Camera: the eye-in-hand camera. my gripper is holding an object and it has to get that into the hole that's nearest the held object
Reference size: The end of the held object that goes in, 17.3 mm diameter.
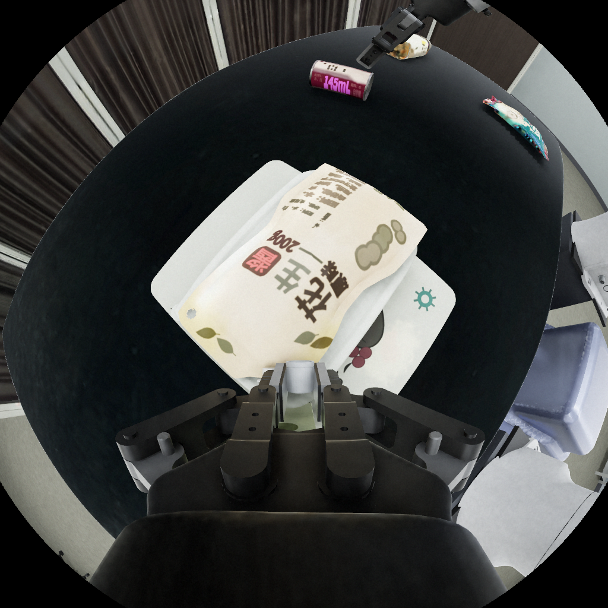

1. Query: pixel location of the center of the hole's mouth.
(283, 427)
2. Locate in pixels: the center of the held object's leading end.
(300, 391)
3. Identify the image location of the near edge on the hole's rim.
(283, 432)
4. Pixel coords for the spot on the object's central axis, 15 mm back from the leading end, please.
(300, 367)
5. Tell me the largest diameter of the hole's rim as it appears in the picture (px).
30 px
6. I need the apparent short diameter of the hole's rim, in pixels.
9 px
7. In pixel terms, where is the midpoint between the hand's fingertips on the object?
(300, 381)
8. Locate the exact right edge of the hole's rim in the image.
(298, 427)
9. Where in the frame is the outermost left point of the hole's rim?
(269, 427)
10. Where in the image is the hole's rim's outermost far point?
(284, 422)
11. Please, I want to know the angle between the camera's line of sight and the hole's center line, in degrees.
71.0°
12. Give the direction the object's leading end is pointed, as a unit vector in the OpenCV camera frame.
[0.01, 0.99, -0.16]
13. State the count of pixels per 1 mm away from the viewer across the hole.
0.5
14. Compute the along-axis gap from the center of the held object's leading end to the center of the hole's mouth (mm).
23 mm
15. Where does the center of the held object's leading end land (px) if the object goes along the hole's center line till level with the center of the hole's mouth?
(300, 425)
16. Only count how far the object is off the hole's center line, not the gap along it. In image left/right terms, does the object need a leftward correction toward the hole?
Yes
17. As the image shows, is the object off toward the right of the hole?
Yes
